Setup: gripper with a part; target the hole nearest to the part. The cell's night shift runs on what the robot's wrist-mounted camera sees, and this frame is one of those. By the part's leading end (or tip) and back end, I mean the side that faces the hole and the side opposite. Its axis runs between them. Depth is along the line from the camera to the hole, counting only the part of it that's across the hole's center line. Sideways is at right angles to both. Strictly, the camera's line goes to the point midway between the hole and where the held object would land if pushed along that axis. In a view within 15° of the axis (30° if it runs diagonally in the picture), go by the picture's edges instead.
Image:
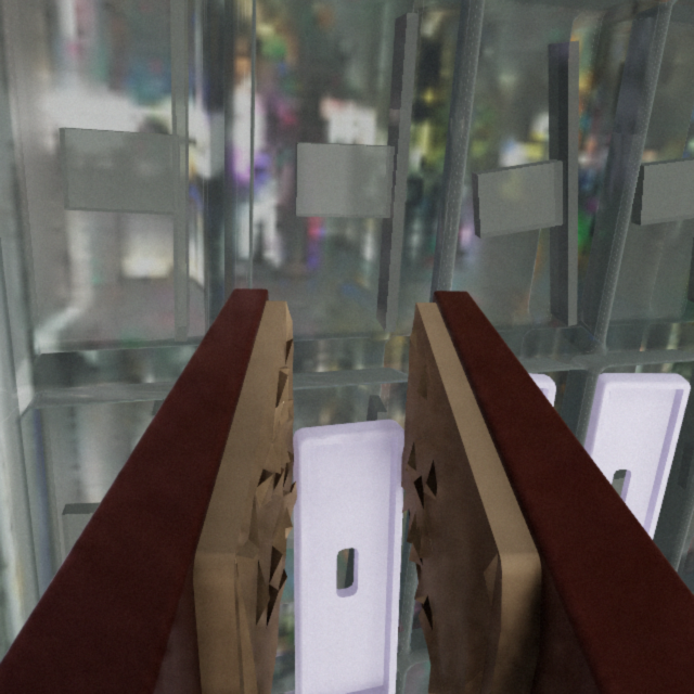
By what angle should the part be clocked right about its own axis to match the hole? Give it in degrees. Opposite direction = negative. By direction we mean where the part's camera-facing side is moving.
1

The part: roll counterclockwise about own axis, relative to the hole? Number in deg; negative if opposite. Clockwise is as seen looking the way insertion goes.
1

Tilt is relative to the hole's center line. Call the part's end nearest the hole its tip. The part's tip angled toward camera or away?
away

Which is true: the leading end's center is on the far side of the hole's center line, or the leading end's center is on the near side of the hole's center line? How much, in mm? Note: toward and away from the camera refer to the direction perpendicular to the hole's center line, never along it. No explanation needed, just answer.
Far side, 0.2 mm

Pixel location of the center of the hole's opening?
(333,541)

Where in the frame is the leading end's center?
(343,565)

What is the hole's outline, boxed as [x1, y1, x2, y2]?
[245, 380, 428, 689]

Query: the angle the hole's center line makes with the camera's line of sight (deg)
40°

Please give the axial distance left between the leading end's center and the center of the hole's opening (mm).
4.3 mm

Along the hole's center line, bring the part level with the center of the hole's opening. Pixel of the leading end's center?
(332,543)
